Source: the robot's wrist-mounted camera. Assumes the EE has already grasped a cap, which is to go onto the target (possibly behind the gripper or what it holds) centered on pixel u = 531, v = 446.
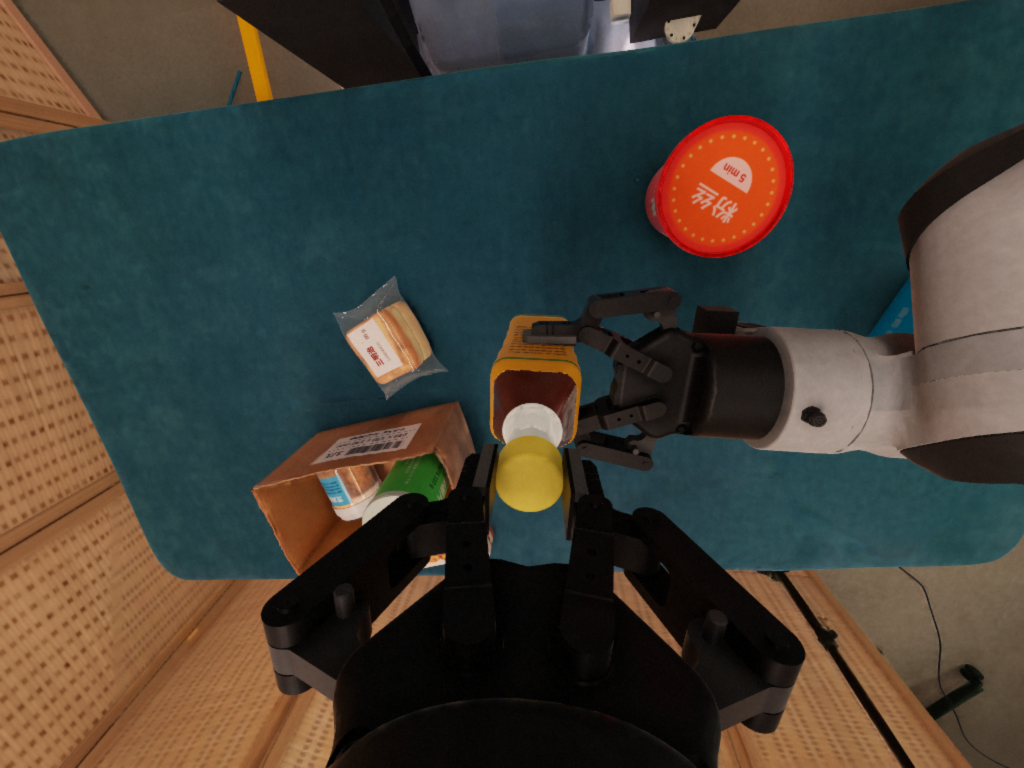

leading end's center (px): (530, 464)
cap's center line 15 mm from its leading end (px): (529, 482)
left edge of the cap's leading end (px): (498, 461)
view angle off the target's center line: 29.1°
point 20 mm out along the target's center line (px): (529, 468)
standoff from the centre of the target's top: 13.2 mm
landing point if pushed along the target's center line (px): (531, 450)
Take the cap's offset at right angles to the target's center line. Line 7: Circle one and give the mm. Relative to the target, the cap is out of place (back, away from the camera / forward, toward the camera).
Back, away from the camera, 2.0 mm
